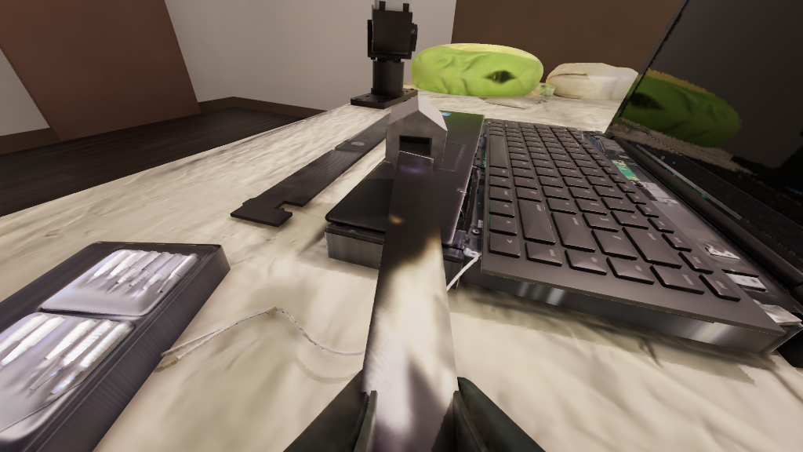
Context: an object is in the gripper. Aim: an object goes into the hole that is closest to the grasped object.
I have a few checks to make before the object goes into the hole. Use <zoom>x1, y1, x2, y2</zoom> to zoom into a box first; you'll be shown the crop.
<zoom>350, 80, 480, 210</zoom>
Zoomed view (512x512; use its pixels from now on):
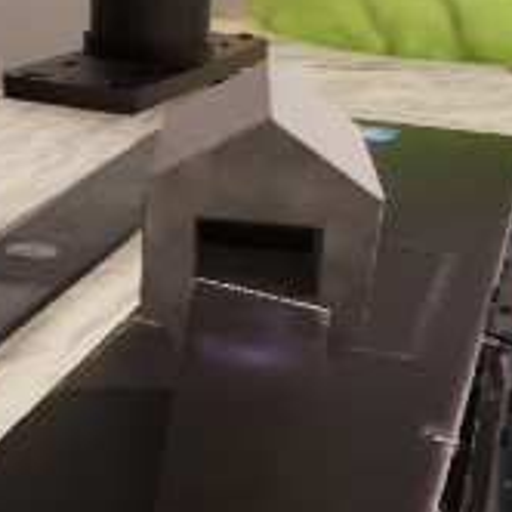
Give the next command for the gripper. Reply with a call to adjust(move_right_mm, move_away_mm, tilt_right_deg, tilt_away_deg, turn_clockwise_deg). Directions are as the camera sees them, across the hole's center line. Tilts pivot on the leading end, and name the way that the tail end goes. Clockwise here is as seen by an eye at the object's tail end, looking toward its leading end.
adjust(0.2, 0.3, 1, -1, -8)
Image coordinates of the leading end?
(256, 325)
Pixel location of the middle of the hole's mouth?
(257, 258)
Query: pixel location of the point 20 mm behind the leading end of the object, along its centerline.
(253, 399)
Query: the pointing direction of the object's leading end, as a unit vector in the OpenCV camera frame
[0.05, -0.57, 0.82]
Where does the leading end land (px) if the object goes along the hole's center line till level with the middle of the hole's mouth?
(256, 256)
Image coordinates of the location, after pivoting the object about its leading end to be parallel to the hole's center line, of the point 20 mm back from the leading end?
(256, 395)
